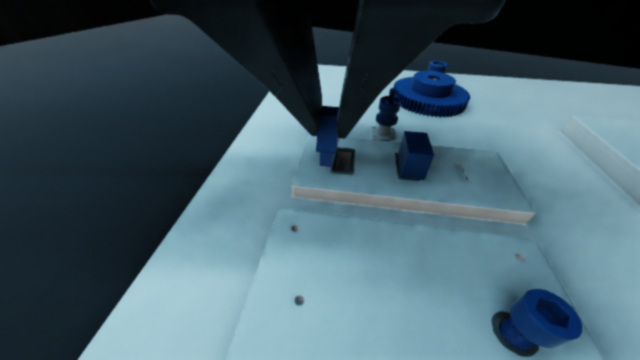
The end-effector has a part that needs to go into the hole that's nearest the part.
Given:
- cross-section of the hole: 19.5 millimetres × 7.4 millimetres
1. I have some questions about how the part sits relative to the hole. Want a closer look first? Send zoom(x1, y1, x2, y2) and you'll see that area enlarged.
zoom(250, 90, 370, 210)
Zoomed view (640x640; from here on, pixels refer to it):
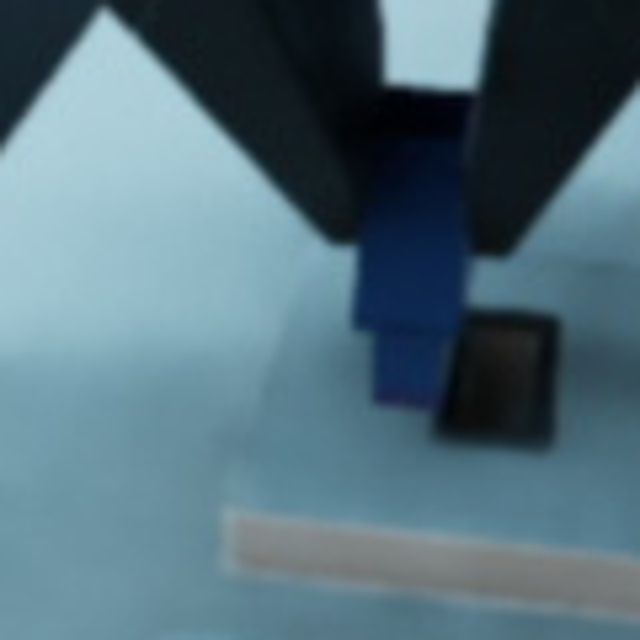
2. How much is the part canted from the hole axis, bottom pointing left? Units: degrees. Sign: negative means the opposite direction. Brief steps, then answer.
Bottom at x=419, y=351
20 mm back along its center line: x=425, y=173
If it were straight, that would be at x=428, y=174
The difference has a component of 3.3 px left
At about 11.04 px/mm, that's 3.3 / 11.04 = 0.3 mm
Its top leans asin(0.3 / 20) = 1° that way, so its bottom points right
So: -1
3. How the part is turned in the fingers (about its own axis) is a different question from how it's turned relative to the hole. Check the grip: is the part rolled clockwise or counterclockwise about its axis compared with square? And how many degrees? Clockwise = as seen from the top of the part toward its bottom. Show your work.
Across its bottom, its midline runs from x=387, y=348 to x=452, y=355
Square in the fingers, that would run from x=386, y=348 to x=452, y=355
So it's rolled about 1° clockwise
So: clockwise, 1°
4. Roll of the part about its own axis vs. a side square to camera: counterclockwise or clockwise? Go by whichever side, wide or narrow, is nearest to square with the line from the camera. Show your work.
Across its bottom, its midline runs from x=387, y=348 to x=452, y=355
Square to the camera, that would run from x=386, y=350 to x=452, y=352
So it's rolled about 7° clockwise
So: clockwise
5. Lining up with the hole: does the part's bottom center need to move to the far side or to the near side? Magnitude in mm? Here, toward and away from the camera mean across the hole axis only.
far side, 5.8 mm
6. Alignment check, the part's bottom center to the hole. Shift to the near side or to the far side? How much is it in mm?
far side, 5.8 mm
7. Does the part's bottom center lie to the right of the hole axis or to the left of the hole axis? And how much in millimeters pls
left, 8.4 mm
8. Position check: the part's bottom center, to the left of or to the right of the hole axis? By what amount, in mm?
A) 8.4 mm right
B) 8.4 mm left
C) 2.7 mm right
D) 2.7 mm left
B
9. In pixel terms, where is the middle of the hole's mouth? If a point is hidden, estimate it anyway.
x=499, y=374
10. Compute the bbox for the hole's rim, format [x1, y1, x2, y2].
[456, 318, 539, 436]
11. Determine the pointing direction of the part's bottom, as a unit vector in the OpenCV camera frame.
[0.00, 0.74, 0.67]
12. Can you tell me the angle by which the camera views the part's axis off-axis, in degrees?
53°
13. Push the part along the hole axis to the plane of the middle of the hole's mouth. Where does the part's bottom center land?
x=417, y=402
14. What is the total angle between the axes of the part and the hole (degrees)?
1°
